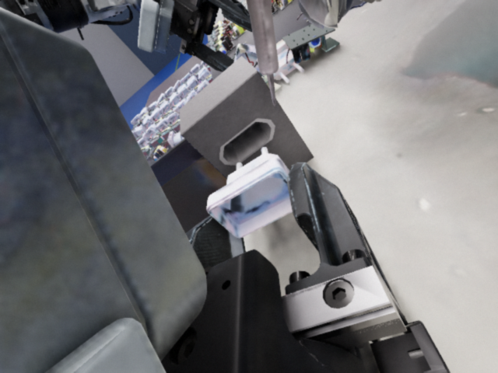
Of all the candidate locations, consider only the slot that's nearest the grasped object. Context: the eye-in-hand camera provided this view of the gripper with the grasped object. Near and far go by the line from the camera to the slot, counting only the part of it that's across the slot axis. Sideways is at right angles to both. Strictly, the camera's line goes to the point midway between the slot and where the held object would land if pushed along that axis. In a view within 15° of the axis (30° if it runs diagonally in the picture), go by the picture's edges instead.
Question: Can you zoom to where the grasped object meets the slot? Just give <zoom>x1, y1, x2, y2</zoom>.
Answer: <zoom>200, 100, 330, 230</zoom>
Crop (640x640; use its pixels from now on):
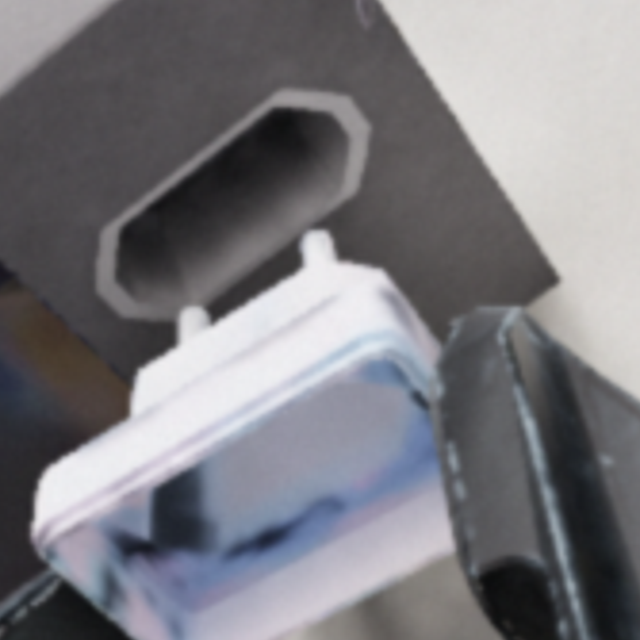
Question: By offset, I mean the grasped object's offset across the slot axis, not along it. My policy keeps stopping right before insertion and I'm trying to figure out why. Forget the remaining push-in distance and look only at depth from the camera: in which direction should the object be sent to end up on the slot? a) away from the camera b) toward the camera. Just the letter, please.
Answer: b
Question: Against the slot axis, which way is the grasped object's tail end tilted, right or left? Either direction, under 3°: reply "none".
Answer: Left
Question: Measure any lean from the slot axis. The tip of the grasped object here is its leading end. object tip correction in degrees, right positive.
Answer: -10
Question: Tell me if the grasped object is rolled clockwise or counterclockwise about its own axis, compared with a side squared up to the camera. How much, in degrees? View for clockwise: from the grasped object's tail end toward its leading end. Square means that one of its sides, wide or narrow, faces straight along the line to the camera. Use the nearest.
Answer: 30° counterclockwise
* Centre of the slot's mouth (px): (231, 210)
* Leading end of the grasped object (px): (253, 275)
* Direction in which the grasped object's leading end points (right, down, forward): [-0.05, -0.61, 0.79]
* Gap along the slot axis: 12.7 mm
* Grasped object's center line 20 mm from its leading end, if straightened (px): (293, 359)
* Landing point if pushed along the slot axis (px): (232, 229)
